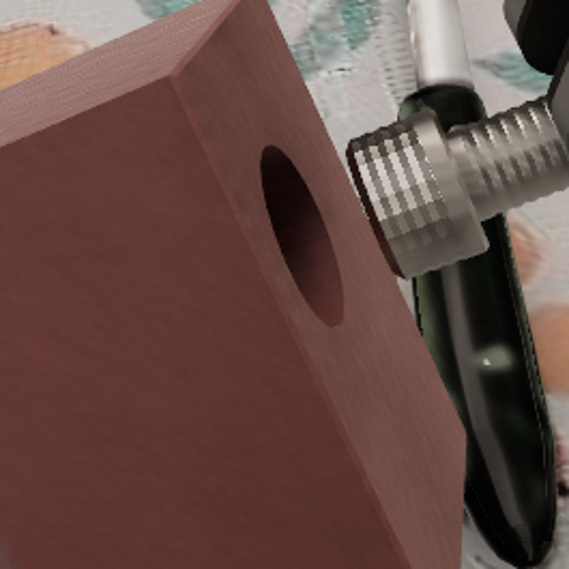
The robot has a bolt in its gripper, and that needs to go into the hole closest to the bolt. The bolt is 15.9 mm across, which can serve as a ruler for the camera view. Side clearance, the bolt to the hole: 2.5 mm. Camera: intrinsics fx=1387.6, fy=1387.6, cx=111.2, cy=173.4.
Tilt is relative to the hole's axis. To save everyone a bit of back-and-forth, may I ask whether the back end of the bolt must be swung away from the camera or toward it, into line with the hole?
Toward
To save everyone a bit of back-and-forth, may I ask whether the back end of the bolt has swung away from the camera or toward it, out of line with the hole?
Away
